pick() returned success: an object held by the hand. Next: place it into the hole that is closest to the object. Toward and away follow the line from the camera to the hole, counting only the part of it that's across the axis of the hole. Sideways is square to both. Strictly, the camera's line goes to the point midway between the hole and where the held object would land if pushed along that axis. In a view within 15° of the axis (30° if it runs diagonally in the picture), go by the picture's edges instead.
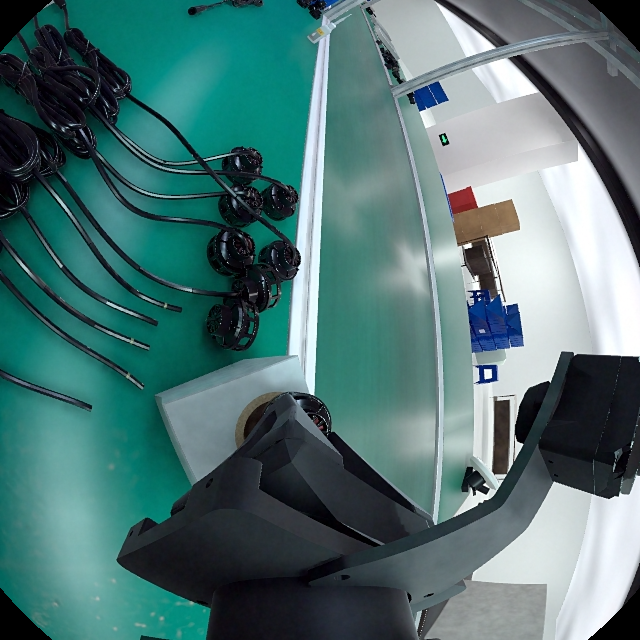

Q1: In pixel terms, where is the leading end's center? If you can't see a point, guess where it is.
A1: (291, 423)
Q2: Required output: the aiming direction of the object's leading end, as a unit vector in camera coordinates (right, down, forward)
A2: [-0.47, 0.14, 0.87]
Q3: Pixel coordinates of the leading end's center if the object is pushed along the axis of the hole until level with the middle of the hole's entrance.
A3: (288, 422)
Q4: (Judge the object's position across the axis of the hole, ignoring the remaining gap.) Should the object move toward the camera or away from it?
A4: toward
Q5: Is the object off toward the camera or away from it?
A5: away
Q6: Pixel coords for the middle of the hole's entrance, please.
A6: (276, 433)
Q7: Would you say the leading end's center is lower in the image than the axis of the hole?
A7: No
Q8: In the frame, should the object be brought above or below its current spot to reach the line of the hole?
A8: Below
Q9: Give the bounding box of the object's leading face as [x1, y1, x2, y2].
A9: [259, 391, 320, 454]
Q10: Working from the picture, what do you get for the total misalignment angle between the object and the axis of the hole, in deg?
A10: 3°
